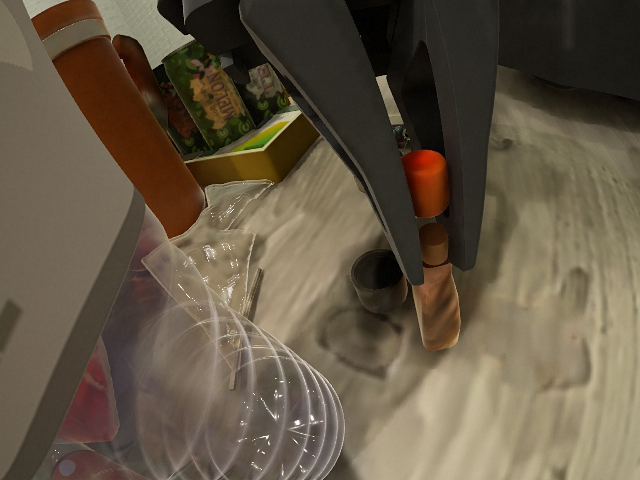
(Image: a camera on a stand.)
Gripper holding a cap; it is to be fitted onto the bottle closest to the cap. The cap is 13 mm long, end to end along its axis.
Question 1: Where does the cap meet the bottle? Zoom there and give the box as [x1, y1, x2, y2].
[350, 140, 480, 270]
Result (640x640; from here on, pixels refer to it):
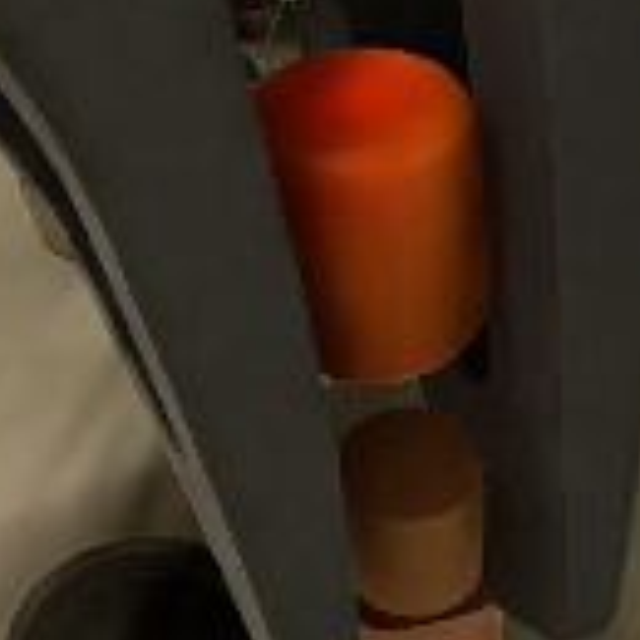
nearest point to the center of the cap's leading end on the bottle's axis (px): (400, 304)
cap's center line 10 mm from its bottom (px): (357, 156)
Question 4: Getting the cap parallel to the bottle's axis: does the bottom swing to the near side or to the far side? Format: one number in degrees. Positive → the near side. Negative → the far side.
-2
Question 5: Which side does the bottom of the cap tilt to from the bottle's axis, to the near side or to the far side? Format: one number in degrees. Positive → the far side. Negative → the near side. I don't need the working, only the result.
-2
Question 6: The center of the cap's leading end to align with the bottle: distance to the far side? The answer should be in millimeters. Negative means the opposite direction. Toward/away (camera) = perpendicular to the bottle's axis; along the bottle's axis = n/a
+0.7
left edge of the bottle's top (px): (334, 465)
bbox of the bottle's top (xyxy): [335, 406, 486, 520]
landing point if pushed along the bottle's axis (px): (386, 470)
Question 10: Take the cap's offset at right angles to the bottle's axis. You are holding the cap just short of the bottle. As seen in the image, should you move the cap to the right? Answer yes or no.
Yes
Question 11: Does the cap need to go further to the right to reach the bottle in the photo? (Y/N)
Y
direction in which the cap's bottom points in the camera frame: [0.31, 0.69, 0.65]
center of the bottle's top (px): (410, 460)
